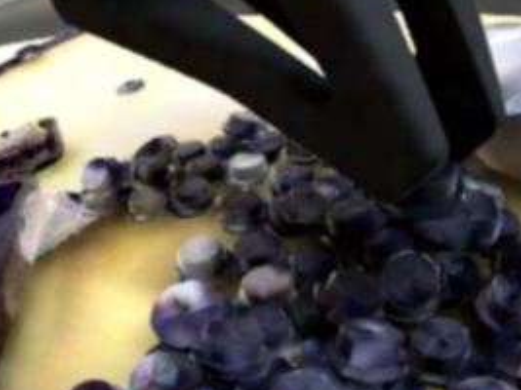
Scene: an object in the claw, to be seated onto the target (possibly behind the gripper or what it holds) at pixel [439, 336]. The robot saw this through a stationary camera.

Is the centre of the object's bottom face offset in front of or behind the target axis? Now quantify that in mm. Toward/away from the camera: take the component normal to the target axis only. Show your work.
Lower end at (419, 191), target at (439, 336)
Gap along the axis ≈ 21.9 mm
Pushed straight on, it lands at (418, 298)
Its miss has a component of 37.1 px away from the viewer
Scale that way ≈ 4.36 px/mm
Offset = 37.1 / 4.36 = 8.5 mm
So: 8.5 mm behind
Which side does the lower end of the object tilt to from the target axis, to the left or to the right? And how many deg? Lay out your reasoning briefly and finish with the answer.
Lower end at (419, 191)
10 mm back along its center line: (425, 133)
If it were straight, that would be at (418, 130)
The difference has a component of 7.1 px to the right
At about 7.27 px/mm, that's 7.1 / 7.27 = 1.0 mm
Its top leans asin(1.0 / 10) = 6° that way, so its lower end points to the left
So: 6 degrees left
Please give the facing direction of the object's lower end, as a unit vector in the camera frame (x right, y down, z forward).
[0.08, 0.74, 0.67]
